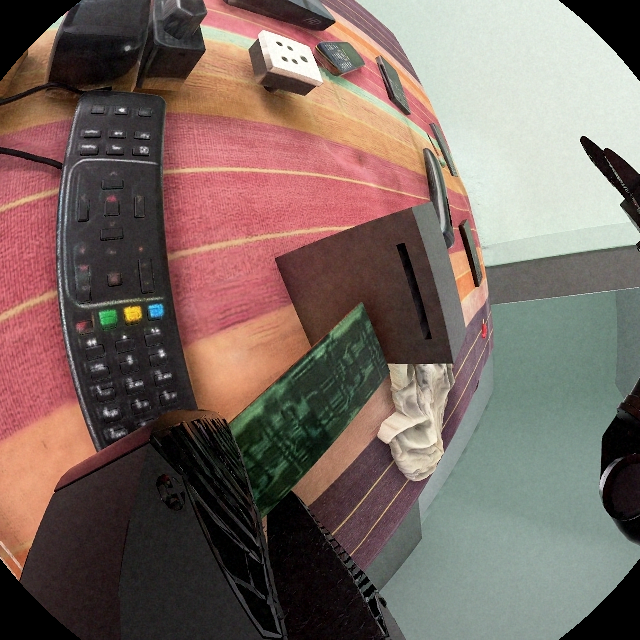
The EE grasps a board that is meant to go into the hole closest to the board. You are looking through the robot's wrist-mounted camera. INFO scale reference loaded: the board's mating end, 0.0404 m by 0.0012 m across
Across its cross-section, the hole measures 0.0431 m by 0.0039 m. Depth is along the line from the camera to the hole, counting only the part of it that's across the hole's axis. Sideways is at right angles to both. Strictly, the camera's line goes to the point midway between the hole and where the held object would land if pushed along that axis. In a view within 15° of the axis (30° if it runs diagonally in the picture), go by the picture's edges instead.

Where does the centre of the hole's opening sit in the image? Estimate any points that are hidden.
(415, 293)
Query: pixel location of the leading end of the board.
(376, 339)
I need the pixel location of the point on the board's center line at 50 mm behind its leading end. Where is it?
(305, 418)
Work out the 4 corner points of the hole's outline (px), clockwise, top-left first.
(395, 244), (404, 242), (432, 339), (424, 339)
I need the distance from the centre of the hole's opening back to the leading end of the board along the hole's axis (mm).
5 mm
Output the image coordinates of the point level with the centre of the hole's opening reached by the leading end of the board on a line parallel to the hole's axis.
(382, 333)
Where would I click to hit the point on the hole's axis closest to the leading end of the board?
(411, 298)
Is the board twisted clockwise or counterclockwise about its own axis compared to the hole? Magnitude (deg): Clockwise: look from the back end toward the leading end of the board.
Clockwise, 2°
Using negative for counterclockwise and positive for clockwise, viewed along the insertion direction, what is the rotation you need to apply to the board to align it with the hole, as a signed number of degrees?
-2°
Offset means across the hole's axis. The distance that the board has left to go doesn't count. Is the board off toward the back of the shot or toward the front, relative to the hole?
Toward the back
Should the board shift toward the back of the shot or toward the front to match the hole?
Toward the front
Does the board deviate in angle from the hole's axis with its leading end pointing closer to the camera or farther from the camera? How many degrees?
Closer, 10°
